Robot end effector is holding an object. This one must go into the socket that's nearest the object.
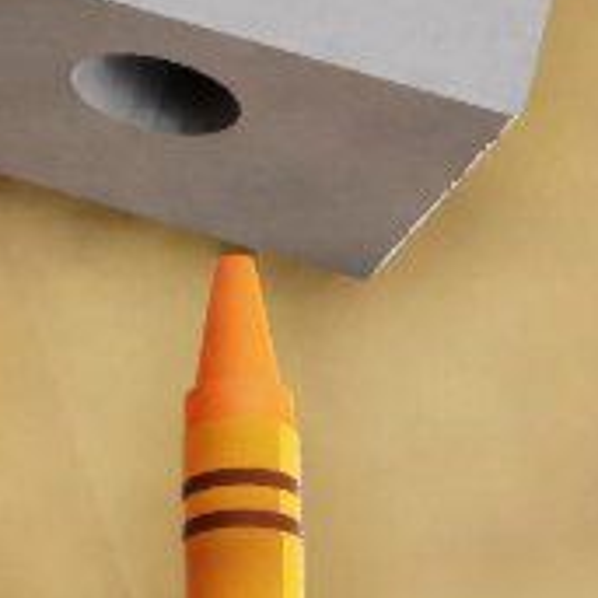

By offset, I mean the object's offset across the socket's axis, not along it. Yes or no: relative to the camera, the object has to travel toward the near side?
No
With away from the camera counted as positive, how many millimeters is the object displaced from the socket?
-1.3 mm
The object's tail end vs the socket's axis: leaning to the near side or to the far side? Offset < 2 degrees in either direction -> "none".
near side
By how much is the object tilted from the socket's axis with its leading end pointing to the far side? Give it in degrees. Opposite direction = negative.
5
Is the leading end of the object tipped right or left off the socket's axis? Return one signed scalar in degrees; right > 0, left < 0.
-15
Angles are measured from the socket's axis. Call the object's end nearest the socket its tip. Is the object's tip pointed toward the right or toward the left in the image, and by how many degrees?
Toward the left, 15°
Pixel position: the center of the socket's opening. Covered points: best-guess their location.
[155, 95]
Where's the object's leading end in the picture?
[233, 258]
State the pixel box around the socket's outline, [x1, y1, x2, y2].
[70, 53, 240, 135]
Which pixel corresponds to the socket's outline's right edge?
[240, 116]
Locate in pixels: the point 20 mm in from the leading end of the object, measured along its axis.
[241, 519]
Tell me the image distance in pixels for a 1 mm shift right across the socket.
13.6
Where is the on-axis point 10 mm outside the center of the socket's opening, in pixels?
[120, 216]
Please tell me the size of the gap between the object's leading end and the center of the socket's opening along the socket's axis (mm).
11.5 mm
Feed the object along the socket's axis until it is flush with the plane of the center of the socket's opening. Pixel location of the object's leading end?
[272, 115]
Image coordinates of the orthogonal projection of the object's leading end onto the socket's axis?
[115, 235]
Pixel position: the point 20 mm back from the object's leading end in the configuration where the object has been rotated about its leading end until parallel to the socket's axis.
[163, 515]
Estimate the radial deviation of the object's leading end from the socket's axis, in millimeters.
8.7 mm
